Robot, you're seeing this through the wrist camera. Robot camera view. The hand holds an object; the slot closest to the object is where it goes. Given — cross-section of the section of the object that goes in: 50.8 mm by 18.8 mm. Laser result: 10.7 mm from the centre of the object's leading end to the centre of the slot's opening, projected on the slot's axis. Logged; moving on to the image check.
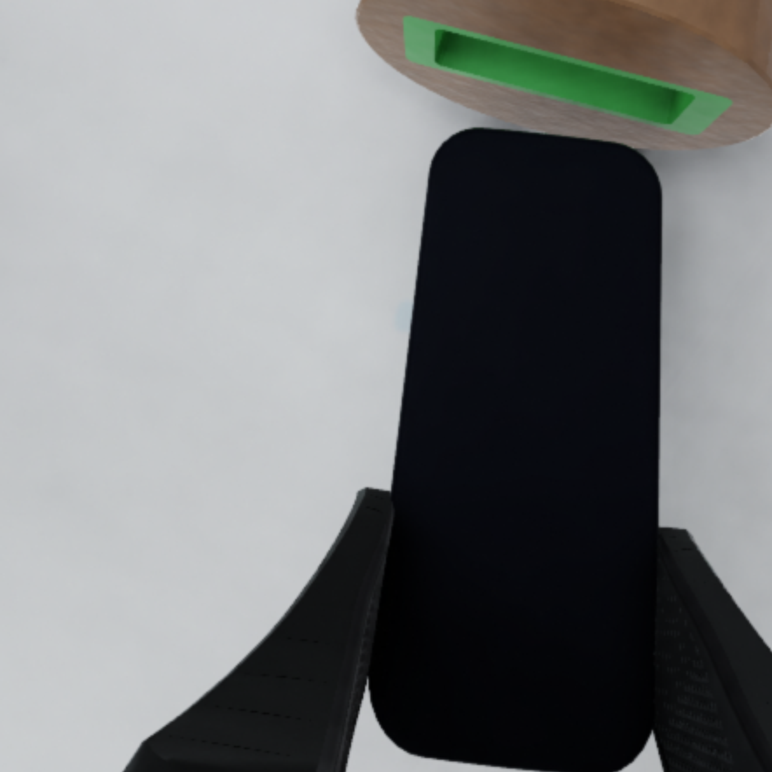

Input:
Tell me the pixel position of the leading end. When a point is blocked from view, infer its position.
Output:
[544, 141]
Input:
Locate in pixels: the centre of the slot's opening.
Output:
[557, 78]
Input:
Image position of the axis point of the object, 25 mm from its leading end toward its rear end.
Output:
[536, 254]
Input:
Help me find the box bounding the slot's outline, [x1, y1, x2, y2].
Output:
[433, 27, 699, 125]
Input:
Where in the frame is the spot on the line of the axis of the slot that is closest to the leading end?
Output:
[546, 125]
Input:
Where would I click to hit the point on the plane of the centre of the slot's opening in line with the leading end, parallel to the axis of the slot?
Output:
[554, 98]
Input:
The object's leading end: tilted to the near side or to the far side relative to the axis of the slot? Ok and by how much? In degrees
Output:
1° to the far side
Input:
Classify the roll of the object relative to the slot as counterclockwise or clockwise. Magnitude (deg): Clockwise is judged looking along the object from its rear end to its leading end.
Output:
1° clockwise
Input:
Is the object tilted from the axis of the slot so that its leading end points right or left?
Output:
Left
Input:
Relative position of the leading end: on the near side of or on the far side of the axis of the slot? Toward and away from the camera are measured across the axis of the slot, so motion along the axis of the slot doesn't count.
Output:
Far side
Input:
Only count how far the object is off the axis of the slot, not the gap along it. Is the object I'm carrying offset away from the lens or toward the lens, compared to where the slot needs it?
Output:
It's offset away from the lens.
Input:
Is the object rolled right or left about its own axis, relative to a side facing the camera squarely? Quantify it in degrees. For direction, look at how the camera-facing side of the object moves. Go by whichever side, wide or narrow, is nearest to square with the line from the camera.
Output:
7° right
